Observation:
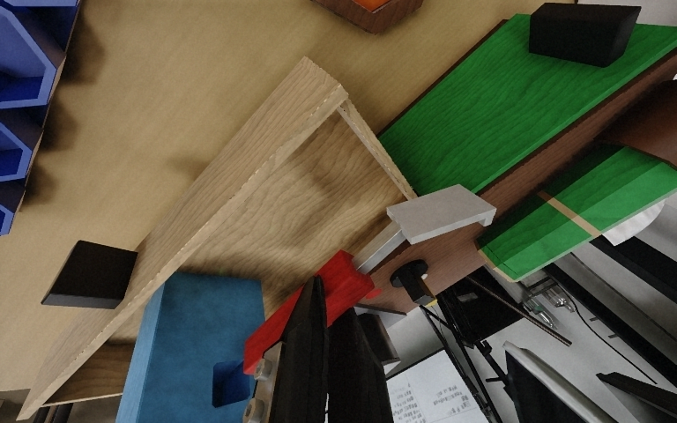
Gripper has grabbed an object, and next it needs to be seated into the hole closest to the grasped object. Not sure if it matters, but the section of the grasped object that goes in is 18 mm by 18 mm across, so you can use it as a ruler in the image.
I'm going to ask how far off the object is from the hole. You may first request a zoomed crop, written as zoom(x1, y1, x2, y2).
zoom(190, 313, 300, 423)
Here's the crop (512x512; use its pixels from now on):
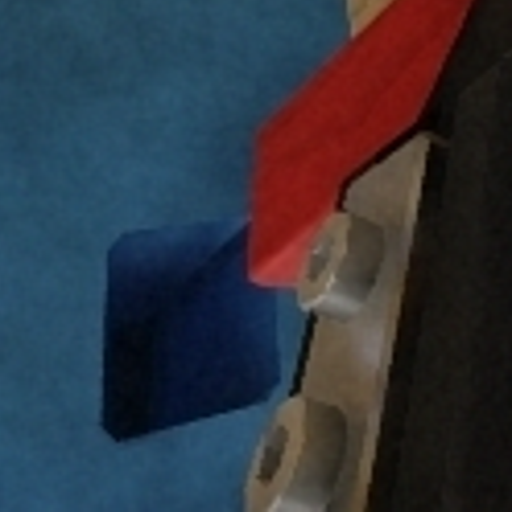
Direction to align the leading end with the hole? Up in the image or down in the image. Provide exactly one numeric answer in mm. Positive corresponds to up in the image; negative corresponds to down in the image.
-3.5
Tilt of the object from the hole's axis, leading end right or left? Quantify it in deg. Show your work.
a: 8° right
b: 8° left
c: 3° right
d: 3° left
Leading end at (314, 209)
10 mm back along its center line: (363, 165)
If it were straight, that would be at (357, 171)
The difference has a component of 4.0 px right
At about 8.01 px/mm, that's 4.0 / 8.01 = 0.5 mm
Its back end leans asin(0.5 / 10) = 3° that way, so its leading end points left
Answer: d
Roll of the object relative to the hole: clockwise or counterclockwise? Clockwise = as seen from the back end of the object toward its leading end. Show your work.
Across its leading end, its midline runs from (313, 294) to (316, 134)
Matched to the hole, that would run from (324, 293) to (305, 133)
So it's rolled about 9° clockwise
Answer: clockwise
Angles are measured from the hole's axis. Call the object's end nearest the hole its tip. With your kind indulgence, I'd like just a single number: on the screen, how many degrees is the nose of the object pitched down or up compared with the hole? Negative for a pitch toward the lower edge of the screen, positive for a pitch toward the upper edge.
-5°
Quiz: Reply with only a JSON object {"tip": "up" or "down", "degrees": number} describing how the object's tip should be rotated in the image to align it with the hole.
{"tip": "up", "degrees": 5}
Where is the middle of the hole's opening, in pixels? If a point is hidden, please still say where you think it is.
(194, 316)
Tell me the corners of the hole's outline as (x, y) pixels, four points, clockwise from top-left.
(107, 234), (270, 211), (281, 398), (100, 446)
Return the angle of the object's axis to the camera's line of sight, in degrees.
40
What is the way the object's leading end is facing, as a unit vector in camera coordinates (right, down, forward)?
[-0.67, 0.69, 0.26]
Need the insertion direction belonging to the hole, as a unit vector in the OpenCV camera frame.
[-0.64, 0.69, 0.35]
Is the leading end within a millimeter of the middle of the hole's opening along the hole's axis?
no
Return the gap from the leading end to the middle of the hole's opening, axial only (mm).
23.8
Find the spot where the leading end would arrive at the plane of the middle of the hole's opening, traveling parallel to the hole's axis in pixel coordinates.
(221, 291)
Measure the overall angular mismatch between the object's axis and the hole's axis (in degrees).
6
